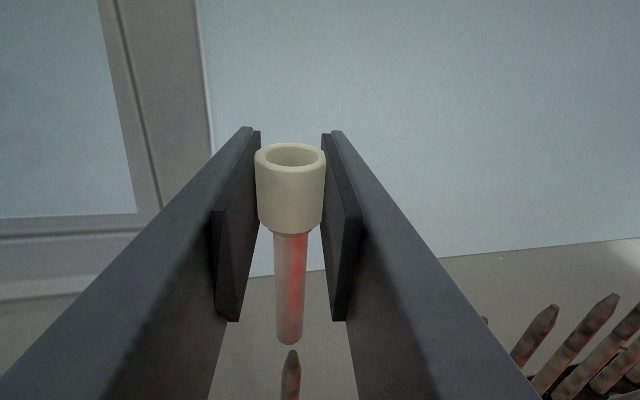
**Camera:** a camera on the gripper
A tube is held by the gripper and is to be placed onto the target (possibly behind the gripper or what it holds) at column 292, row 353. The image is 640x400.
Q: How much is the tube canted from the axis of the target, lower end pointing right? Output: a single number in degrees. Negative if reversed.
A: 2
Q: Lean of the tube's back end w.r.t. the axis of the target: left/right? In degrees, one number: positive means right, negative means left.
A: -2
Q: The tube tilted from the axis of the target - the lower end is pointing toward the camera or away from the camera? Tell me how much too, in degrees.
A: Away, 3 degrees
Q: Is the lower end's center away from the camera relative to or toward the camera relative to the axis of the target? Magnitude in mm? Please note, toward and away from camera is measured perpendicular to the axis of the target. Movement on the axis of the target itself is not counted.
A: Away, 9.1 mm
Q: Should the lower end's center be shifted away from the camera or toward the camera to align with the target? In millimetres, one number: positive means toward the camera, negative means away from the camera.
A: 9.1
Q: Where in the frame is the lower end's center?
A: (289,332)
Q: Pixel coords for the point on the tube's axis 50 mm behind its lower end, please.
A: (290,249)
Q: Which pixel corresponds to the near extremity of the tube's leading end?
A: (288,345)
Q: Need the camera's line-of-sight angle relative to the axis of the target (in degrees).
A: 32 degrees
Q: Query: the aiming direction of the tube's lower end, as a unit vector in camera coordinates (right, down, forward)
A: [-0.07, 0.85, 0.52]
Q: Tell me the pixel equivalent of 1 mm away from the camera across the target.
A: 2.3
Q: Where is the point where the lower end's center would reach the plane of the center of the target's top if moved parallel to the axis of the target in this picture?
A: (289,334)
